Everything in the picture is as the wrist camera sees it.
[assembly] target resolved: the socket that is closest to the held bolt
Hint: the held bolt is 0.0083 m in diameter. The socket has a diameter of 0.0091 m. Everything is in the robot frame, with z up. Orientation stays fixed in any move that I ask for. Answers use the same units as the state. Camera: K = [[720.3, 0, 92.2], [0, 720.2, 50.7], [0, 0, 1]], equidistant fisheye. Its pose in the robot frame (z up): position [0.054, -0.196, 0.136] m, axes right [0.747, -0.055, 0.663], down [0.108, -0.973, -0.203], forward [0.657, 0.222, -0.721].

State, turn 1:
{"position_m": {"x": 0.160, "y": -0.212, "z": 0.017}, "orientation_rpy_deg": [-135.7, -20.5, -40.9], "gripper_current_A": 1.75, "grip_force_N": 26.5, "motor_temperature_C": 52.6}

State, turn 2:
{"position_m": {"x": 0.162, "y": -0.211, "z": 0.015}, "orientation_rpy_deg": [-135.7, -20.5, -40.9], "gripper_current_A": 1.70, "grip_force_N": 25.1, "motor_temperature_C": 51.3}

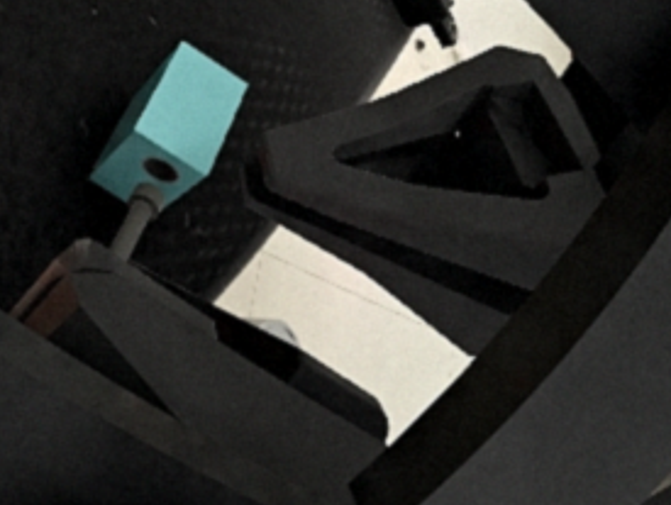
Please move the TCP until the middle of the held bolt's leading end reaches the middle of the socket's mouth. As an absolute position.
{"x": 0.168, "y": -0.205, "z": 0.013}
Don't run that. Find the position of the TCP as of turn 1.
{"x": 0.160, "y": -0.212, "z": 0.017}
